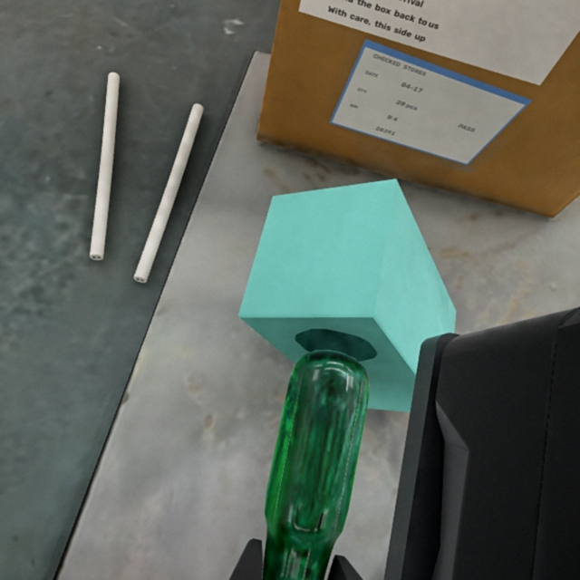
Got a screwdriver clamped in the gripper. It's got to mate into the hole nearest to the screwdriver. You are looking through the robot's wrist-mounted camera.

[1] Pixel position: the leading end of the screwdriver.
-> [335, 352]
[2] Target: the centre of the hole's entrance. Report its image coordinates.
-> [335, 346]
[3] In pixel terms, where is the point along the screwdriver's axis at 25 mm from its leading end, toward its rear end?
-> [319, 436]
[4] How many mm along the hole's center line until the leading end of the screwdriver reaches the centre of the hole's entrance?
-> 2.5 mm
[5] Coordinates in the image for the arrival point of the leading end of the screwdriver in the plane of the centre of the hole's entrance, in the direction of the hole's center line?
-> [336, 344]
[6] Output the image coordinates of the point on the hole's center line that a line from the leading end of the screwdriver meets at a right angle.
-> [334, 353]
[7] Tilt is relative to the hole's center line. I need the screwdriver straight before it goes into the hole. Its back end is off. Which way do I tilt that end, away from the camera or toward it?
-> Toward the camera.
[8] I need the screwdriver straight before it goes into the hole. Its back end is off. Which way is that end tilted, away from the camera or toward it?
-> Away from the camera.
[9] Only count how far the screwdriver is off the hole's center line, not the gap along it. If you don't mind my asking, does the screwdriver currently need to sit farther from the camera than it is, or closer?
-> farther
